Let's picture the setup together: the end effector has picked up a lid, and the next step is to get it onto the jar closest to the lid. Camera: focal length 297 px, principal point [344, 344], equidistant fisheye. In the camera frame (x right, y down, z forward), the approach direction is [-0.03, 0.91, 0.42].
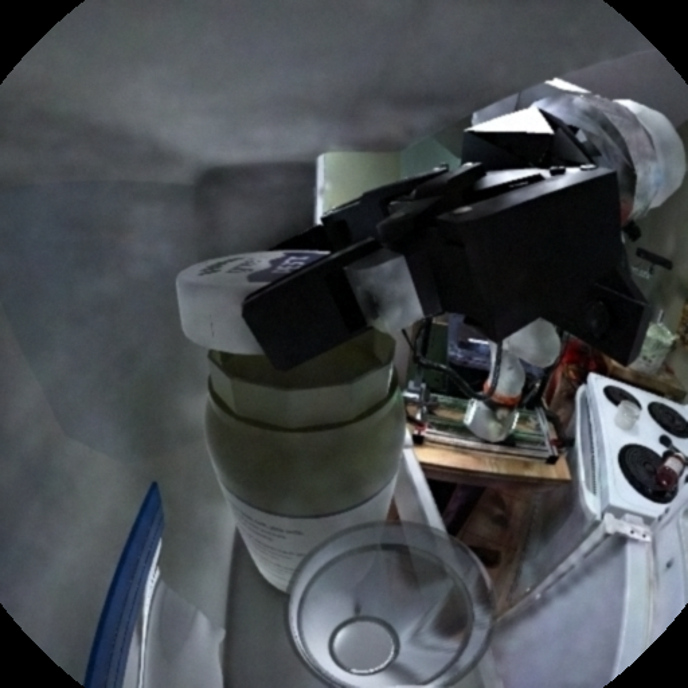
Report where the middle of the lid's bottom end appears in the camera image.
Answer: [278, 310]
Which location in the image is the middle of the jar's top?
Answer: [301, 337]
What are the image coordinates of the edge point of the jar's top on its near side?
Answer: [308, 389]
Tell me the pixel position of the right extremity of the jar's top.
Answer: [391, 333]
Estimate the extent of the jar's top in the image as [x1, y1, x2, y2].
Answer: [209, 308, 396, 389]
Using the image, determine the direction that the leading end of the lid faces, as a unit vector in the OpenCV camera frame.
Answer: [-0.03, 0.90, 0.42]
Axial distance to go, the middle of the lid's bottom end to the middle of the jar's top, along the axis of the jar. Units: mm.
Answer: 6 mm
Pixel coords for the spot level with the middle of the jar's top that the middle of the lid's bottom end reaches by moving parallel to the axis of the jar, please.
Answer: [279, 326]
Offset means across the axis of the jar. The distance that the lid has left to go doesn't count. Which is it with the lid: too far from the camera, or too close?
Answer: Too far from the camera, 12 mm.
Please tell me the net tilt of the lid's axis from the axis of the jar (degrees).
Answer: 0
